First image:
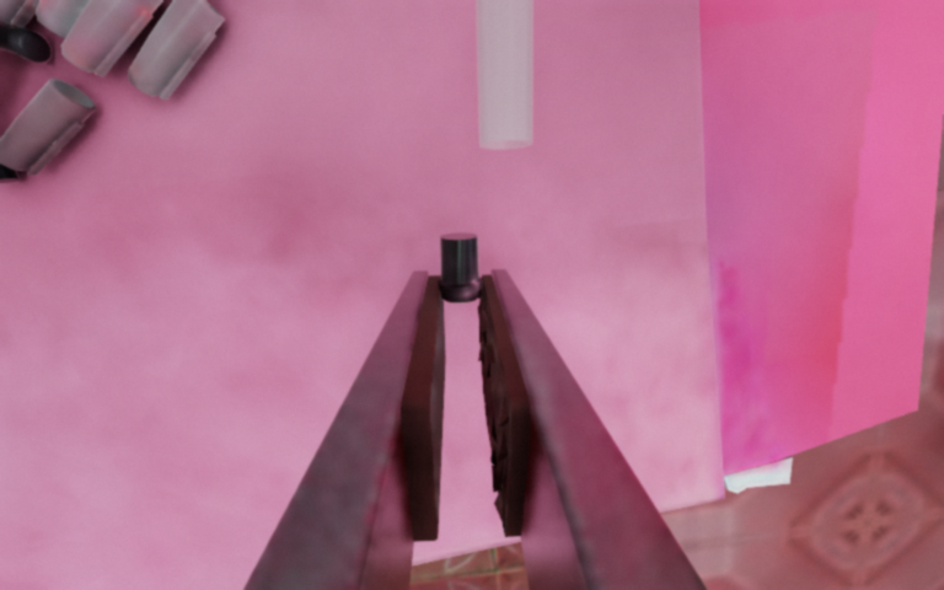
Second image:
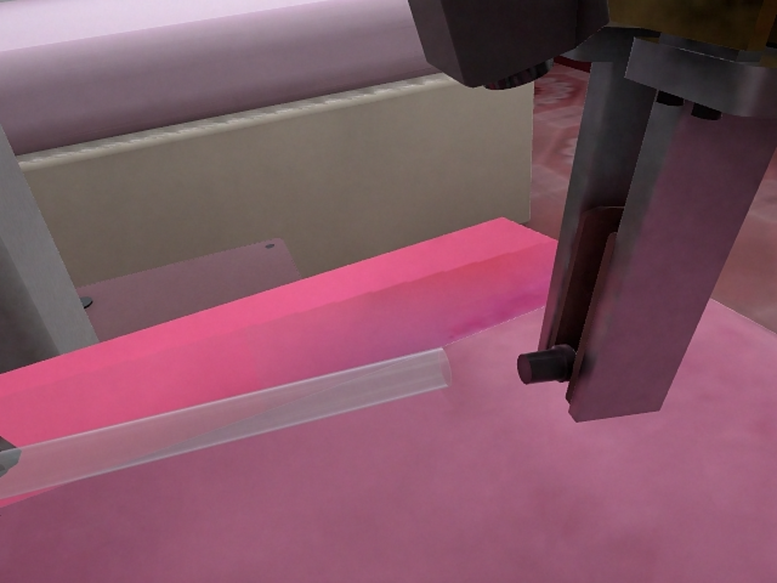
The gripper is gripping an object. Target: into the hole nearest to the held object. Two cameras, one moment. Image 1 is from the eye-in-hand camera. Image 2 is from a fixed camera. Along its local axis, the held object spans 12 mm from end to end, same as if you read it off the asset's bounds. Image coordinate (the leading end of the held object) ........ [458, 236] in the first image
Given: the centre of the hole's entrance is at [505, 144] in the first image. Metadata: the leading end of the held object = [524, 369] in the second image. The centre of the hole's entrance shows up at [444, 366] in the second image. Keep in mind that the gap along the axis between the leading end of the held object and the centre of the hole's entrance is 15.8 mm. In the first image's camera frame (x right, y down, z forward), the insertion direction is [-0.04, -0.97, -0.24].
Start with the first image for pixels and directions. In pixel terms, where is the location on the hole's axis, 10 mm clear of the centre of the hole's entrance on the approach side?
[506, 202]
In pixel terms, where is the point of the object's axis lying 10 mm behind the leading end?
[460, 287]
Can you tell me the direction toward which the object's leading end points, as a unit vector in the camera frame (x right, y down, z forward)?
[-0.02, -0.94, -0.34]
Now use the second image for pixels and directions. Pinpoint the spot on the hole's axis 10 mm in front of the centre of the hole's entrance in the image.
[484, 357]
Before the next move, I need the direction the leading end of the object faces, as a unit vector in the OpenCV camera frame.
[-0.97, 0.11, -0.24]
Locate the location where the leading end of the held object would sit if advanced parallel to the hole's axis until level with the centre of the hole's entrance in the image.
[458, 385]
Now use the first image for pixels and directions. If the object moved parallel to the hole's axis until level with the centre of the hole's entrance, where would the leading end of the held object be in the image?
[454, 144]
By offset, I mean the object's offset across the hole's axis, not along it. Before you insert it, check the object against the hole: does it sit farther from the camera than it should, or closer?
Closer
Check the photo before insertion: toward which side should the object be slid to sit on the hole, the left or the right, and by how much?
The right, 9.0 mm
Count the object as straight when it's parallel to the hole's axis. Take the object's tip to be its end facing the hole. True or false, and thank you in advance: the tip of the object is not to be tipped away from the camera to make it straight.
False
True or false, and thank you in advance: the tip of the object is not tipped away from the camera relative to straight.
True
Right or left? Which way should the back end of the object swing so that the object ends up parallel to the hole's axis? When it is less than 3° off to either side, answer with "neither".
neither
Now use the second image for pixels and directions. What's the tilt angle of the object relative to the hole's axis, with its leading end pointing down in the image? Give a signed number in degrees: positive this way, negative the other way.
-5
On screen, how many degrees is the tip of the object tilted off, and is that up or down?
5°, up
